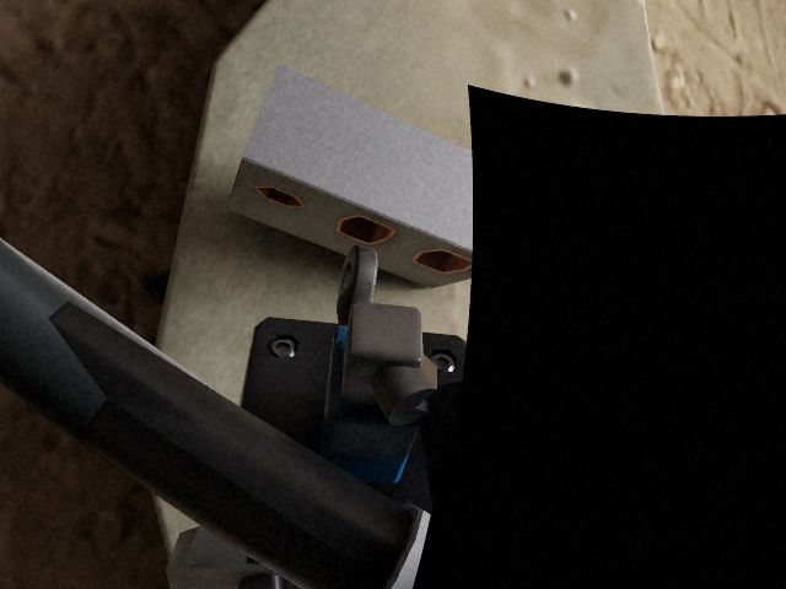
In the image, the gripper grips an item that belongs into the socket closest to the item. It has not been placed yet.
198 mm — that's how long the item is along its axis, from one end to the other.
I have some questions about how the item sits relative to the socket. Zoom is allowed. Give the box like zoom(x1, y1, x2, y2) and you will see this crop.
zoom(290, 170, 420, 300)
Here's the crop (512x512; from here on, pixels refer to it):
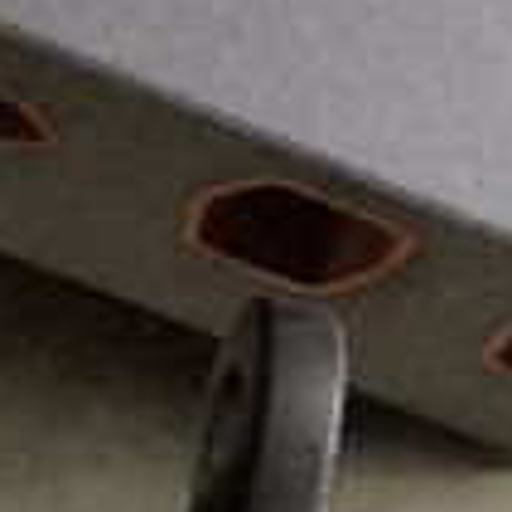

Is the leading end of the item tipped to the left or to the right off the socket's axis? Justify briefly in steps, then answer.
Leading end at [280, 305]
10 mm back along its center line: [267, 443]
If it were straight, that would be at [235, 441]
The difference has a component of 31.1 px to the right
At about 14.62 px/mm, that's 31.1 / 14.62 = 2.1 mm
Its rear end leans asin(2.1 / 10) = 12° that way, so its leading end points to the left
Answer: Left

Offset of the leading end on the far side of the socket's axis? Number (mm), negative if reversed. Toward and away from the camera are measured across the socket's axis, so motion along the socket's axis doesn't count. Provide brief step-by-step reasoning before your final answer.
Leading end at [280, 305], socket at [289, 237]
Gap along the axis ≈ 6.9 mm
Pushed straight in, it lands at [311, 213]
Its miss has a component of 29.5 px nearer to the camera
Scale that way ≈ 3.61 px/mm
Offset = 29.5 / 3.61 = 8.2 mm
Answer: -8.2

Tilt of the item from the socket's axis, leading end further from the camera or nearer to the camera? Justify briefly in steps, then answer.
If it were straight, the item would be seen about 77° from end-on
It's seen about 70° from end-on
Its rear end leans 77 - 70 = 7° nearer to the camera, so its leading end points further from the camera
Answer: Further

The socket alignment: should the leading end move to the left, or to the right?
Left

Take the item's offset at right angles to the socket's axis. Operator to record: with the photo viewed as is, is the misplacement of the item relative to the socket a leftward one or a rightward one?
Rightward

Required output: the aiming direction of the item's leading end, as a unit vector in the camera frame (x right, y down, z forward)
[0.08, -0.96, 0.28]
